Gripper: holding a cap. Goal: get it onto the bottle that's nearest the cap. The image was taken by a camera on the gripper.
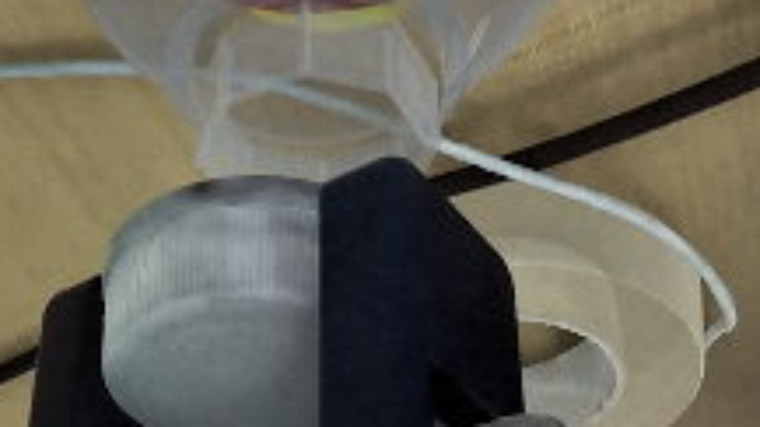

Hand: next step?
Shift the cap 5.2 mm to the right and 3.1 mm toward the viewer. Then guide it straight on.
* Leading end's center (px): x=257, y=274
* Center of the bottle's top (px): x=315, y=153
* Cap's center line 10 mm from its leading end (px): x=256, y=363
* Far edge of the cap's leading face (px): x=258, y=358
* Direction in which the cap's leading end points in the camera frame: [0.07, -0.82, 0.56]
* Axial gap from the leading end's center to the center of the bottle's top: 12.5 mm
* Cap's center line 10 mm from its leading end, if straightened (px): x=254, y=362
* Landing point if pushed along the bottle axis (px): x=261, y=174
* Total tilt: 1°
